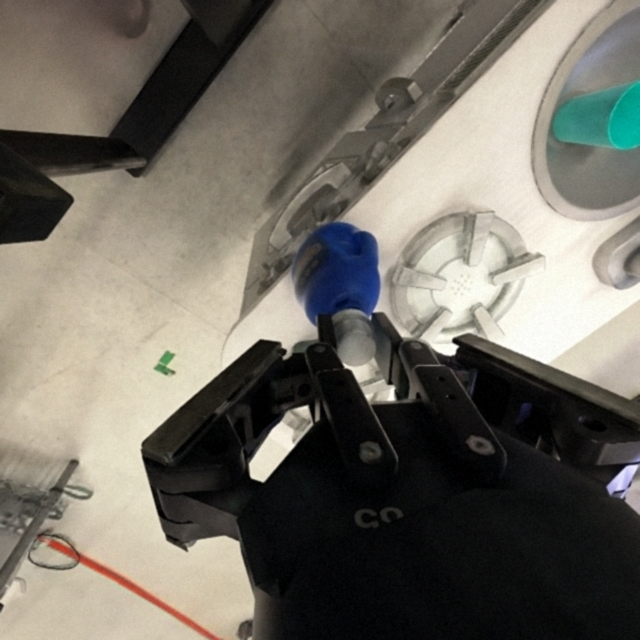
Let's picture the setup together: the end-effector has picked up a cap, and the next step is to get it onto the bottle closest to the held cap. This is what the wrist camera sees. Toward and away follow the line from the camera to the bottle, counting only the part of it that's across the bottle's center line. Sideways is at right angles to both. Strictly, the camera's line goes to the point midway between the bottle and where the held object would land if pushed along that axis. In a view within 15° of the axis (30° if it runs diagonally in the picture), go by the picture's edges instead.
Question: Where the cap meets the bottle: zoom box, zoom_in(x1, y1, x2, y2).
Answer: zoom_in(300, 270, 400, 370)
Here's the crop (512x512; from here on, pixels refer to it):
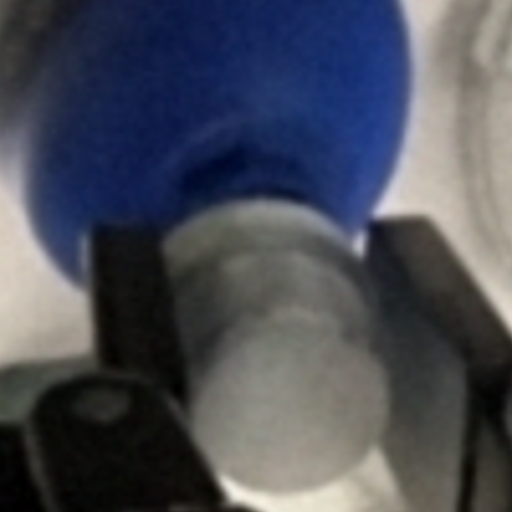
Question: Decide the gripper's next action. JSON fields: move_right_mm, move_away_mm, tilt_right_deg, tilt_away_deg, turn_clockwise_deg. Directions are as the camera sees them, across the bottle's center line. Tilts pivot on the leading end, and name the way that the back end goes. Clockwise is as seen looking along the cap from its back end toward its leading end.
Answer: {"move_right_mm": 2.7, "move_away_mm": 3.8, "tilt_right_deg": 1, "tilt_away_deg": 6, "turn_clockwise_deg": 0}
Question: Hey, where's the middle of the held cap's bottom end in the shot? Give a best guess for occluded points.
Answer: (252,304)
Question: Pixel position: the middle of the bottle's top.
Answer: (254,246)
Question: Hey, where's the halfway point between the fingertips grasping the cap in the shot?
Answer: (257,305)
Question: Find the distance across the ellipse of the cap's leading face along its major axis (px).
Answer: 234
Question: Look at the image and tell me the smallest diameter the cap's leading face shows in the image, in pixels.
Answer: 207
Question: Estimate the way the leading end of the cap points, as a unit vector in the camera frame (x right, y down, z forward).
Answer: [-0.08, -0.40, 0.91]
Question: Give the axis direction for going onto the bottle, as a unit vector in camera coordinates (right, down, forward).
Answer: [-0.13, -0.48, 0.87]
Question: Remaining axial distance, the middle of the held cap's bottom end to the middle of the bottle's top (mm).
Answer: 17 mm
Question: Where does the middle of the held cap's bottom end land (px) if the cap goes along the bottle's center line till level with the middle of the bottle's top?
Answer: (221,229)
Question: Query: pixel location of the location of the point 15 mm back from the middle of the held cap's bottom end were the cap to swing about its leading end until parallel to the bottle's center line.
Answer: (283,380)
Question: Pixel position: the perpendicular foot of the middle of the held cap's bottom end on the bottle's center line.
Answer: (287,321)
